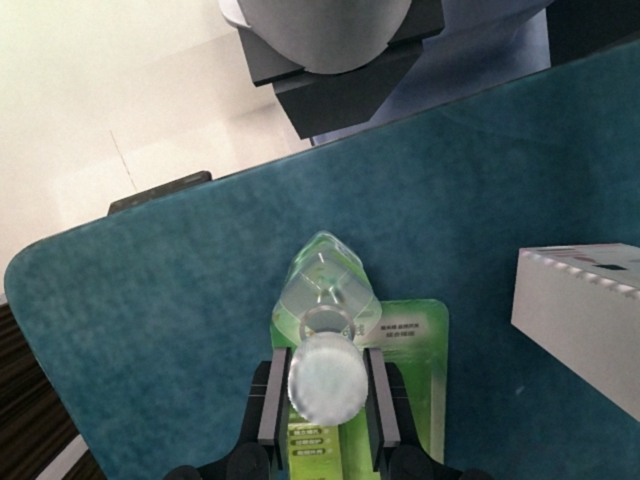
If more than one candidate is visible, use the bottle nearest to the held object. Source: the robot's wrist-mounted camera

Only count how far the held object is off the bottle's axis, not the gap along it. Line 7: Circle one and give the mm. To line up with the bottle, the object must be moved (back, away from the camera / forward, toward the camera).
Back, away from the camera, 3.2 mm
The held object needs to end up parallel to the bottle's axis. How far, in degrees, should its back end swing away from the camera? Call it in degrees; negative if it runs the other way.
9
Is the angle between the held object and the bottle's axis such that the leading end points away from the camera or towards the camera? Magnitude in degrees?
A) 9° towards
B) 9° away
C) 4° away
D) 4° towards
B
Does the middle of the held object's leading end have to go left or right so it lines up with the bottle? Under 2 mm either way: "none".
none
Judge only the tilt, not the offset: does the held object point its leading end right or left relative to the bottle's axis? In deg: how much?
0°
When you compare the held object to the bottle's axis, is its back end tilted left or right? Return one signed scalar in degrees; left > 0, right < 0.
0
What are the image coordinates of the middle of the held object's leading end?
[327, 366]
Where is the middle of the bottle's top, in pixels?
[327, 331]
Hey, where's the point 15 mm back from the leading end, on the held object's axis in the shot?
[327, 384]
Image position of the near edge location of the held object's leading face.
[326, 331]
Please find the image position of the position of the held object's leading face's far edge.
[328, 401]
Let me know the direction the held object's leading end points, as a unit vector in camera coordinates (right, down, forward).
[0.01, -0.05, 1.00]
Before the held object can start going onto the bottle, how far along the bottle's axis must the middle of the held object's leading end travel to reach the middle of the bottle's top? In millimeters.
36.5 mm
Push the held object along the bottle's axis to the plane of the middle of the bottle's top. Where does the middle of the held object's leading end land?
[326, 326]
